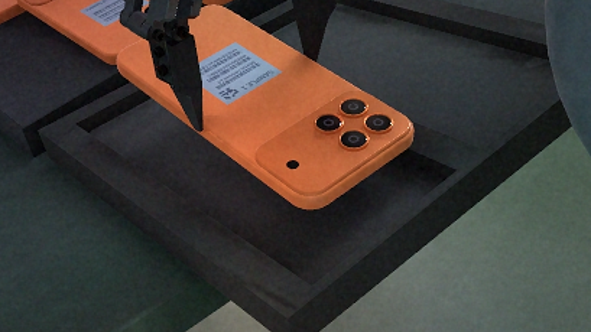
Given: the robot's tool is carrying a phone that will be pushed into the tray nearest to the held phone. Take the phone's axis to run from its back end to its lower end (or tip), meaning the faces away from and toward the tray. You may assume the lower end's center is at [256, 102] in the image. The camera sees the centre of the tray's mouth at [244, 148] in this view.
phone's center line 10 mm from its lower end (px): [255, 87]
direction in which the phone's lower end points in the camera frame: [0.07, 0.69, 0.72]
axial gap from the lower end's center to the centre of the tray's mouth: 25.1 mm
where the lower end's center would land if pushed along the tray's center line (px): [265, 141]
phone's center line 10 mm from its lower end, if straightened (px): [252, 86]
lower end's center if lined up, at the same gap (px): [235, 109]
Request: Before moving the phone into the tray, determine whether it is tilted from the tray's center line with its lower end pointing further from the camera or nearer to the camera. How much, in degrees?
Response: further, 10 deg
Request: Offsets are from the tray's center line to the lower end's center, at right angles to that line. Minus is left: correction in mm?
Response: -11.9 mm
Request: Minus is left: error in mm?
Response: 11.9 mm
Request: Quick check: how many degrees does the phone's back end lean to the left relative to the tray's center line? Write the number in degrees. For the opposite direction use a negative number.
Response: -6
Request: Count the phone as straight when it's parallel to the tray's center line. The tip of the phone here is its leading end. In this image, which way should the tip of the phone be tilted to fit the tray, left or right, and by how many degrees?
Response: Right, 6 degrees
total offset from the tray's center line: 12.1 mm
